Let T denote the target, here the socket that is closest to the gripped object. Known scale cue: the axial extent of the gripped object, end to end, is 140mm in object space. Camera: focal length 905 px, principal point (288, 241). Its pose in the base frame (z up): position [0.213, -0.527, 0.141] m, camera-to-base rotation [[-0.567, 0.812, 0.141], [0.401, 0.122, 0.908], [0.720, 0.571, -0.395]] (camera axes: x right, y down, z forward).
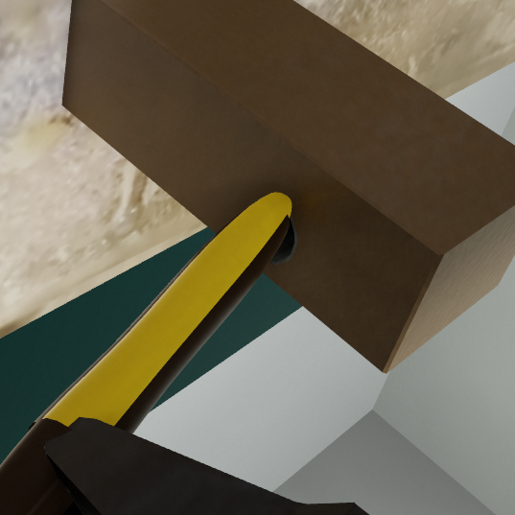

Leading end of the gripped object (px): (283, 203)
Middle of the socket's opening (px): (271, 231)
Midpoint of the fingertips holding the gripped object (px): (41, 441)
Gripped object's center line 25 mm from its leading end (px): (216, 279)
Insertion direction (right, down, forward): [0.65, -0.37, 0.66]
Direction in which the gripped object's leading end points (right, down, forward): [0.42, -0.51, 0.75]
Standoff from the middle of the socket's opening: 0.0021 m
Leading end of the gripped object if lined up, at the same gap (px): (263, 235)
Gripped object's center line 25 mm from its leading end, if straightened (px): (180, 256)
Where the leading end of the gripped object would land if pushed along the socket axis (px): (290, 199)
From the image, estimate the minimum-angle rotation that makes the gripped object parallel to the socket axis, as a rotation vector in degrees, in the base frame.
[14, 10, 0]
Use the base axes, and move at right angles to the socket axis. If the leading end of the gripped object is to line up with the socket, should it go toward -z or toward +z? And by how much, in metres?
0.0021 m -z
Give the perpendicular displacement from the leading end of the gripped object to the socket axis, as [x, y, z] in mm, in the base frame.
[7.5, 5.3, -2.1]
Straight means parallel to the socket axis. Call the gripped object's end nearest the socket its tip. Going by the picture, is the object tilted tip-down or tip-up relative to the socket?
tip-up
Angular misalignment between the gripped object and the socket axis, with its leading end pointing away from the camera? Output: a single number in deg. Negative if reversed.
10
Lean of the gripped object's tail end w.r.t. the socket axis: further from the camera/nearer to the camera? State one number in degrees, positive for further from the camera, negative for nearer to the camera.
-10
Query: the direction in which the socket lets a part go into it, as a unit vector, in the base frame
[-0.57, 0.82, 0.00]
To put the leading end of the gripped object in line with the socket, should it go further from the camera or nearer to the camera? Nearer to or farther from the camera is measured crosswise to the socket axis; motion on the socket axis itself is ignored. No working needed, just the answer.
Further
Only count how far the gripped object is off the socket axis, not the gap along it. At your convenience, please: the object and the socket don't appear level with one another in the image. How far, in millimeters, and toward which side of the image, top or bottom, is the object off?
Toward the top, 3.4 mm
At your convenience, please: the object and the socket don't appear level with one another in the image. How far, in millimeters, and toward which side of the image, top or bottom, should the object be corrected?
Toward the bottom, 3.4 mm
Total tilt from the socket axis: 17°
